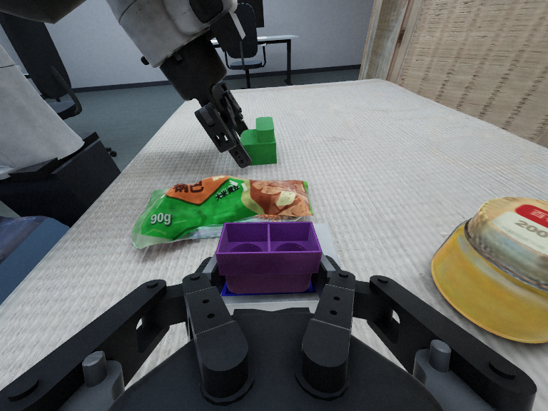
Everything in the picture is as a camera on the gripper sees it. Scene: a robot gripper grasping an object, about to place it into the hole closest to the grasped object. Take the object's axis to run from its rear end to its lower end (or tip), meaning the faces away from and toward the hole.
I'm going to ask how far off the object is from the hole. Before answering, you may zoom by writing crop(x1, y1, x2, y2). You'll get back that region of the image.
crop(170, 190, 350, 370)
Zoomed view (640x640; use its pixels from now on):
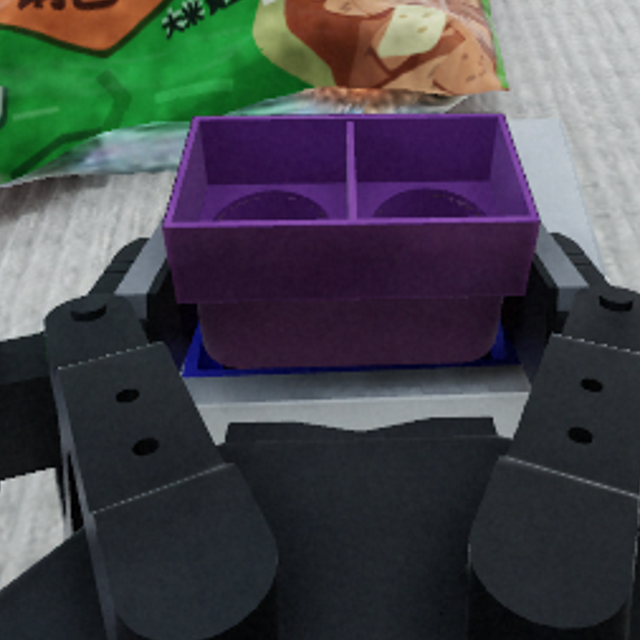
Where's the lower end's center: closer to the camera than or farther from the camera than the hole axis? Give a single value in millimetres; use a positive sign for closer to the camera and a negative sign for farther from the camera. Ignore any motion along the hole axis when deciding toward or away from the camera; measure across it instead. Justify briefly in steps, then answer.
Lower end at x=350, y=307, hole at x=351, y=292
Gap along the axis ≈ 5.3 mm
Pushed straight in, it lands at x=352, y=319
Its miss has a component of 27.4 px closer to the camera
Scale that way ≈ 4.2 px/mm
Offset = 27.4 / 4.2 = 6.5 mm
Answer: 6.5
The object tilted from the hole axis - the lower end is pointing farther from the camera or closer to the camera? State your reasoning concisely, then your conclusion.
If it were straight, the object would be seen about 29° from end-on
It's seen about 39° from end-on
Its rear end leans 39 - 29 = 10° farther from the camera, so its lower end points closer to the camera
Answer: Closer
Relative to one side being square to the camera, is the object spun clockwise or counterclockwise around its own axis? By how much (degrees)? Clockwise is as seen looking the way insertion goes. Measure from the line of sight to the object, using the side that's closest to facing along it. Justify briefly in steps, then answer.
Across its lower end, its midline runs from x=207, y=310 to x=491, y=304
Square to the camera, that would run from x=207, y=307 to x=491, y=307
So it's rolled about 2° counterclockwise
Answer: Counterclockwise, 2°
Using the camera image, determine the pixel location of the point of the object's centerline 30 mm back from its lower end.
x=351, y=201
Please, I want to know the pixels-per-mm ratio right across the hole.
4.5
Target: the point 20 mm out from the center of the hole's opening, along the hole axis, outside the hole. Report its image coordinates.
x=344, y=241
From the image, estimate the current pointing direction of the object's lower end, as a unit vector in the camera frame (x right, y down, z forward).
[-0.02, 0.86, 0.52]
